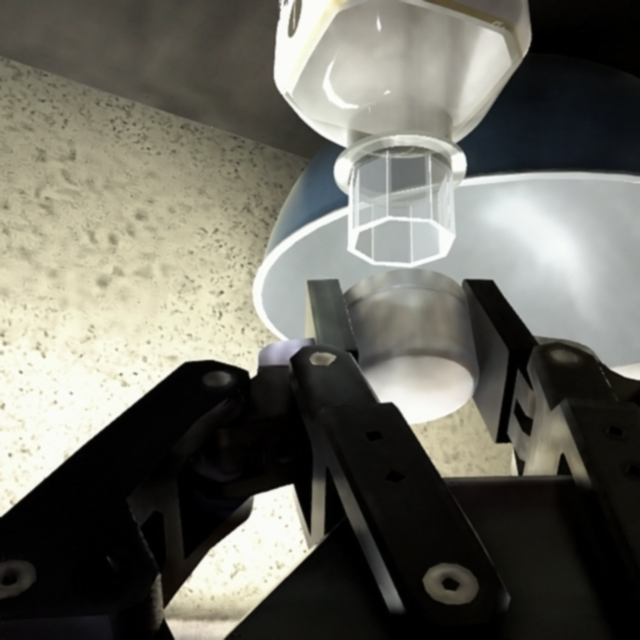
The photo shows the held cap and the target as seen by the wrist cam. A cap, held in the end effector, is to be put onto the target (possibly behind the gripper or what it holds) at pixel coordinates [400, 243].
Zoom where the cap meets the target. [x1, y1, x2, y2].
[240, 150, 550, 460]
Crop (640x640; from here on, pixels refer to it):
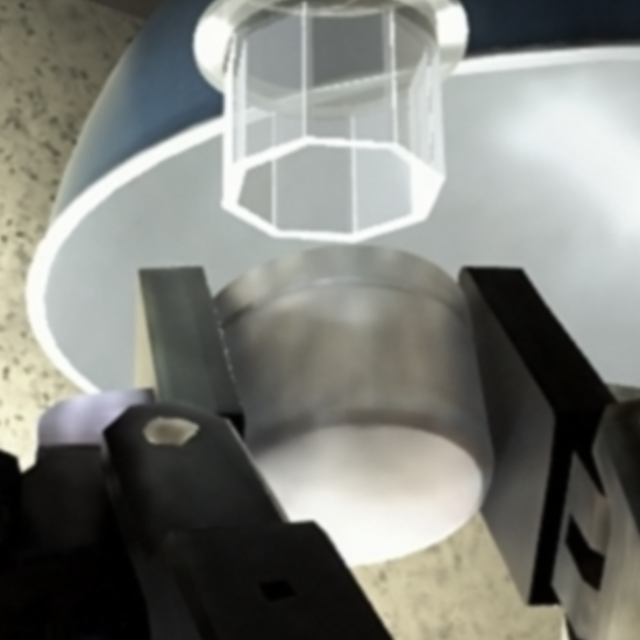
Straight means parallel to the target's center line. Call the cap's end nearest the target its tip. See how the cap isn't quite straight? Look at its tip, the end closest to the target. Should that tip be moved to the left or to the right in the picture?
Right
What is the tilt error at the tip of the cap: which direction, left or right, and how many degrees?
Left, 6°
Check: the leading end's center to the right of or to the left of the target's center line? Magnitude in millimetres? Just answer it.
0 mm
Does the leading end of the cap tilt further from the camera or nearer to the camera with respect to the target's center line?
further
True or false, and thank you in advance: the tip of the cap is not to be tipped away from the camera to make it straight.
True
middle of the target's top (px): [330, 193]
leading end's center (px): [329, 336]
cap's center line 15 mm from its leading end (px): [345, 445]
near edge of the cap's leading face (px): [323, 243]
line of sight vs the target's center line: 62°
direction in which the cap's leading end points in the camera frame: [-0.05, -0.78, 0.62]
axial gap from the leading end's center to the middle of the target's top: 18 mm
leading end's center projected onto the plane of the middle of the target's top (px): [327, 193]
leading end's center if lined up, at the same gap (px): [332, 336]
